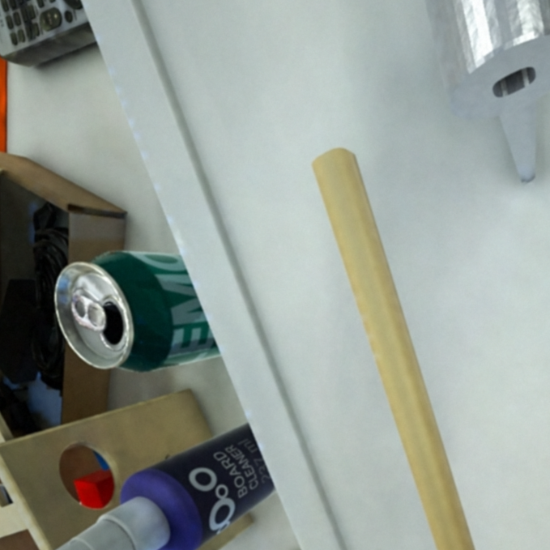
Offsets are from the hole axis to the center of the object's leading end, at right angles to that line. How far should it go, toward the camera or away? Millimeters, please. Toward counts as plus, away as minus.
-12.7 mm

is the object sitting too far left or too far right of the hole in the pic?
too far left

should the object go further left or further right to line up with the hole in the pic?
further right

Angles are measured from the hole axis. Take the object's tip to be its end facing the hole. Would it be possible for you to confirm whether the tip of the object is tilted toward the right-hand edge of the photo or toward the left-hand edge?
It is tilted toward the left-hand edge.

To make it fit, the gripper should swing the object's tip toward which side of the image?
Right
